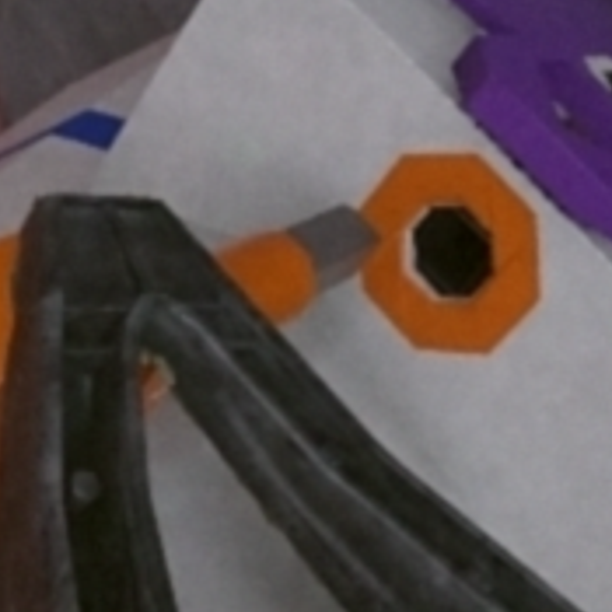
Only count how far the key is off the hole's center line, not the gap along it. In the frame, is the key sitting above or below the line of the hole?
Above

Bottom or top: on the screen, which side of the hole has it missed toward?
top

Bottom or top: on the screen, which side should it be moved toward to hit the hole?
bottom

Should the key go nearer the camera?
Yes

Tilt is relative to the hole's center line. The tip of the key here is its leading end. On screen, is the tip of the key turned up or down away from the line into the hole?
up

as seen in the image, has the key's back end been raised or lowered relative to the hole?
it's been lowered.

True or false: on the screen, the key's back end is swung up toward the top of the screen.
False
